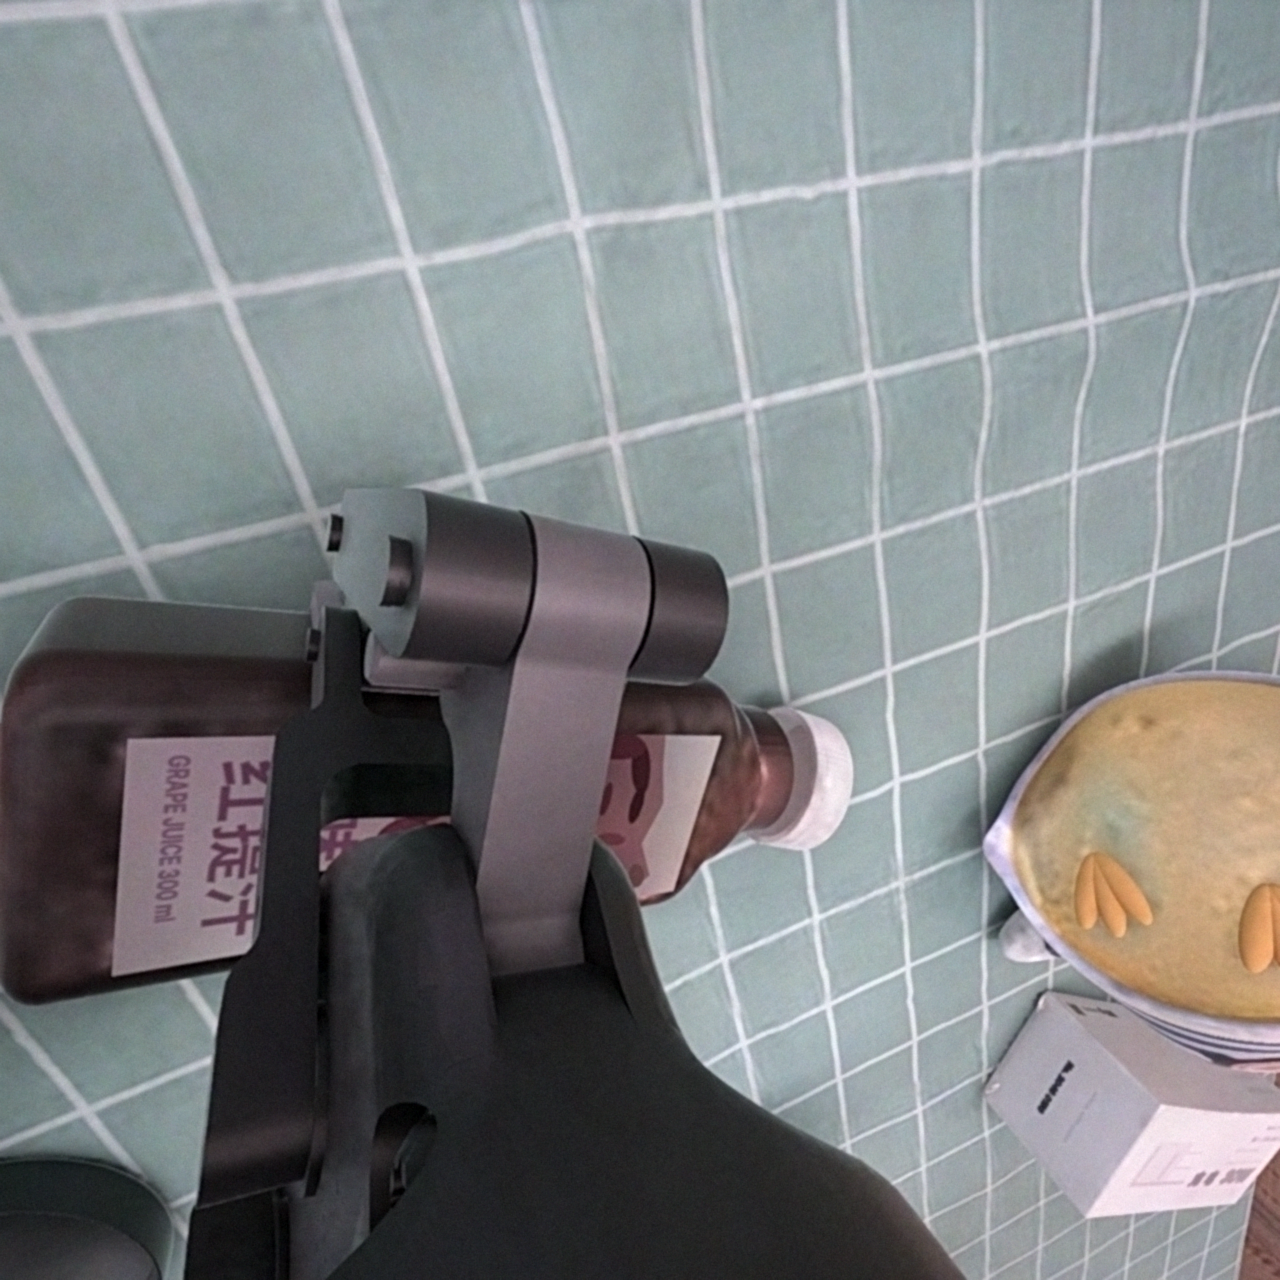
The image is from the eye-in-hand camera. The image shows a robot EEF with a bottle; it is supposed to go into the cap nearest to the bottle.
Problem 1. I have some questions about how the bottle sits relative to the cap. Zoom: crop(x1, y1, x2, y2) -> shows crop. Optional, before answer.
crop(470, 620, 820, 970)
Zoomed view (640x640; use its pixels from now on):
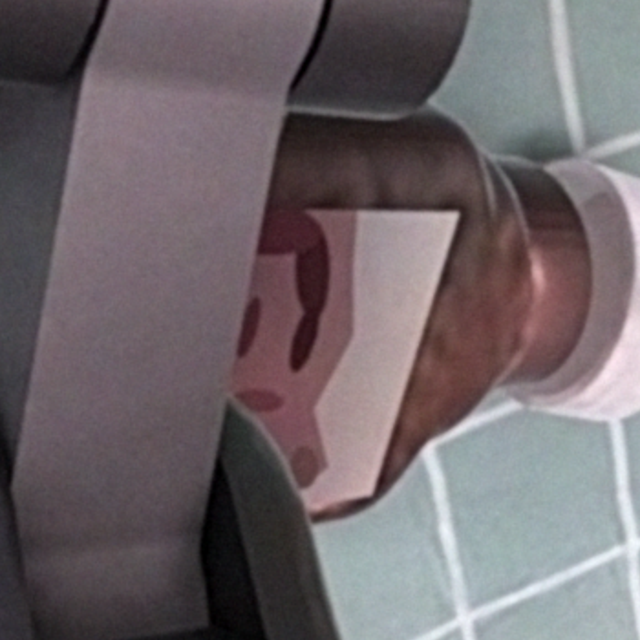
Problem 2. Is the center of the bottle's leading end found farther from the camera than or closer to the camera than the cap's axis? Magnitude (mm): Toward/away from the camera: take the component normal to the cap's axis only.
0.3 mm closer
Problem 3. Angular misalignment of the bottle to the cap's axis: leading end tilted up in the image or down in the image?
Up
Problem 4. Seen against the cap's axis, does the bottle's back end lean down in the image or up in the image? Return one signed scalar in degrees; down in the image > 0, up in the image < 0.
12.0
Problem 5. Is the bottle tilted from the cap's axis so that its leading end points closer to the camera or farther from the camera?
Farther
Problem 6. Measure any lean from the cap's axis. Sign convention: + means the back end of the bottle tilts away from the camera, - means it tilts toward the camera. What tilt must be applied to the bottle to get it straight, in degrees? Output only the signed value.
+9.6
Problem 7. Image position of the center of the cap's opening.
[549, 280]
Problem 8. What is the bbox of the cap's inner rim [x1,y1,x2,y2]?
[484, 170, 627, 396]
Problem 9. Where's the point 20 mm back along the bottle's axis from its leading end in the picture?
[412, 273]
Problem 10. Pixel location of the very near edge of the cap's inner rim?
[623, 300]
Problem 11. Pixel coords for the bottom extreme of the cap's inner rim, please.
[524, 394]
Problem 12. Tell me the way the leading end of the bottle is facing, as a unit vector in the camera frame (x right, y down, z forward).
[0.83, 0.08, 0.56]
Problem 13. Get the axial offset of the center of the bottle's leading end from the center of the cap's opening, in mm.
8.3
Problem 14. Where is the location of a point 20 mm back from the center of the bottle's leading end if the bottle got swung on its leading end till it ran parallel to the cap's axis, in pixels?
[404, 242]
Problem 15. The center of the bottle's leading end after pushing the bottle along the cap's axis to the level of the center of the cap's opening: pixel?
[550, 280]
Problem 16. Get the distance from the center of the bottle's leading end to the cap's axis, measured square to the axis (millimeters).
0.3
